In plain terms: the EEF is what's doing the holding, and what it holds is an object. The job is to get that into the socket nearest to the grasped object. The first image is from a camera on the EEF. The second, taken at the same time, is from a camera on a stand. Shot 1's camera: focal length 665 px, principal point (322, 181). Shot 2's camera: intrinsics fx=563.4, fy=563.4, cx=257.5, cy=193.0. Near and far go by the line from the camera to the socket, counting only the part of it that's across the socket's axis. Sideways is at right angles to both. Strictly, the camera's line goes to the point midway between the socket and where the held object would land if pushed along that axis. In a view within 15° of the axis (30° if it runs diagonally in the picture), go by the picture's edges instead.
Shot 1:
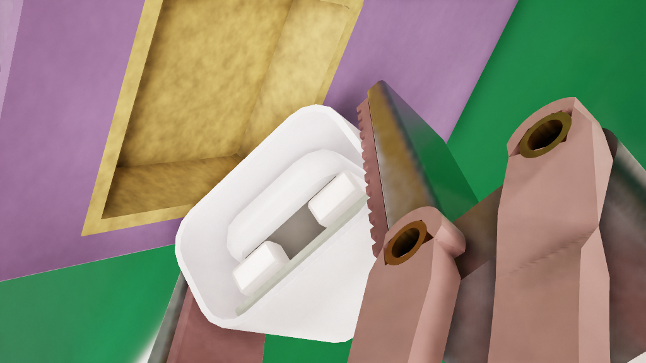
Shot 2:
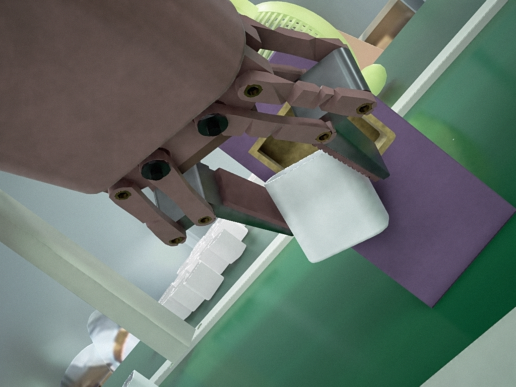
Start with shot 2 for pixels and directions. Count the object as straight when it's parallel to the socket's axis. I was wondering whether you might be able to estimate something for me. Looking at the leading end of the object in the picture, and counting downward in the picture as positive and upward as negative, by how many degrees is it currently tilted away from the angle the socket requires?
-3.6°
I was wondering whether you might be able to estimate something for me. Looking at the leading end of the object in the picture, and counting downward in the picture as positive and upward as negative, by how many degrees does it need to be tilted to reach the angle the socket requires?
+3.6°
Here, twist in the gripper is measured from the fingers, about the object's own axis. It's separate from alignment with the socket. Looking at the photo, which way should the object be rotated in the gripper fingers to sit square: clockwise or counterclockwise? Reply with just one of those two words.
counterclockwise
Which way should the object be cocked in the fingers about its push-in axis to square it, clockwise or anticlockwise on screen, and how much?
anticlockwise, 6.2°
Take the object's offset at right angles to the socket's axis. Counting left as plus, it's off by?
-3.5 mm
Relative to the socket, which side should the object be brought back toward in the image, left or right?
Left
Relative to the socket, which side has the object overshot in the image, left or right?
Right
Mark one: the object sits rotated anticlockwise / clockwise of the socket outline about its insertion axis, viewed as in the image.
clockwise
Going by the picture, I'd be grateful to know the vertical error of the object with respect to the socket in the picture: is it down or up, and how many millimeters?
Down, 24.7 mm
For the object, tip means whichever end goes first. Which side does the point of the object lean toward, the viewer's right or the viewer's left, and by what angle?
The viewer's right, 15.4°
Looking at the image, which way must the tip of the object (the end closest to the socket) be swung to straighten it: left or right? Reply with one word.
left
